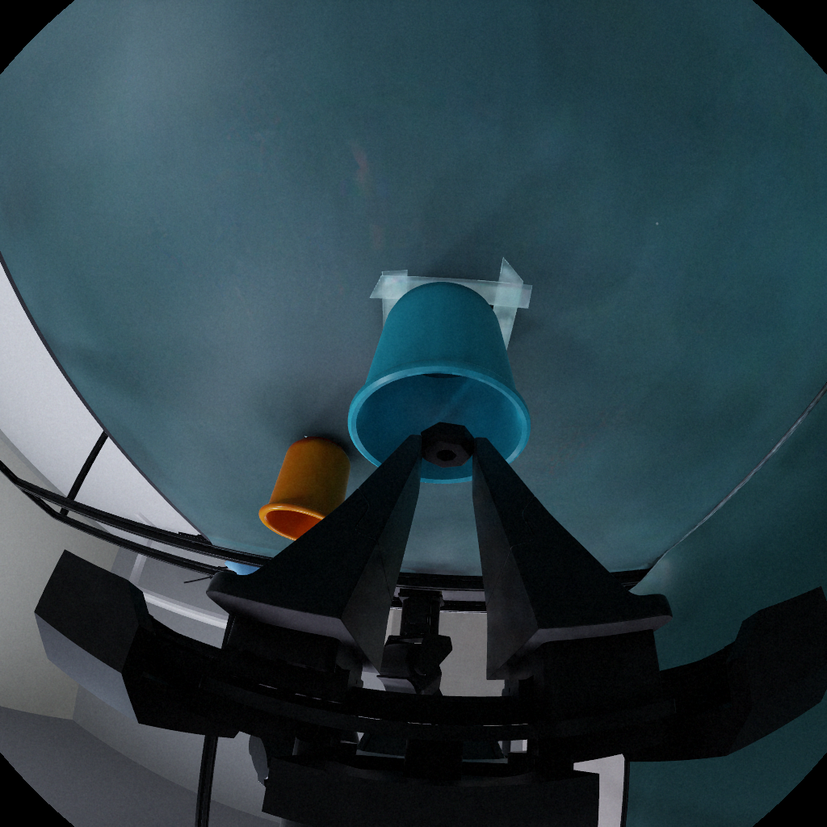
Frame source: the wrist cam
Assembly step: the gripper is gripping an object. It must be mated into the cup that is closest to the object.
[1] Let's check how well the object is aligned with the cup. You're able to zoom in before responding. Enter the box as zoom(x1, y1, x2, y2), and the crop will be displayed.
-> zoom(280, 240, 660, 620)
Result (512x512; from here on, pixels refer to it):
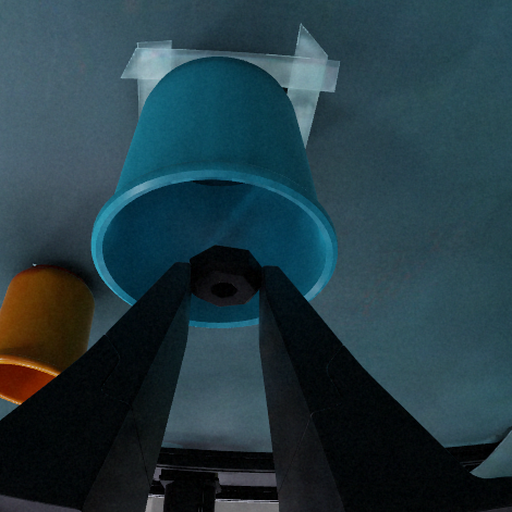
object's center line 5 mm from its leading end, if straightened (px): (225, 283)
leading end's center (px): (225, 267)

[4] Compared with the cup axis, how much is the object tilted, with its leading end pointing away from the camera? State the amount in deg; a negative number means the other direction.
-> 0
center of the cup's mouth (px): (213, 266)
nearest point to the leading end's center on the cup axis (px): (212, 290)

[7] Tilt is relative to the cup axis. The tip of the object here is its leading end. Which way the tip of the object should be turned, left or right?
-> It should be turned to the left.

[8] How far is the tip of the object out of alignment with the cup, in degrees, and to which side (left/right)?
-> 2 degrees, right

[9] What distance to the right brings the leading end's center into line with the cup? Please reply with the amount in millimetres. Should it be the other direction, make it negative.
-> -3

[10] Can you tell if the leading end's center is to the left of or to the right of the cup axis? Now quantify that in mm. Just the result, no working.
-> 3 mm right

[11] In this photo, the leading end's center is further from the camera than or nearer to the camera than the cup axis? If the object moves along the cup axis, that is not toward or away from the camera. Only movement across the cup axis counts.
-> nearer

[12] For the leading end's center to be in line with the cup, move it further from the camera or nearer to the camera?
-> further
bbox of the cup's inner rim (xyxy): [99, 180, 328, 326]
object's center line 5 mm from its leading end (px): (224, 283)
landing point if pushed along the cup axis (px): (226, 242)
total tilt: 2°
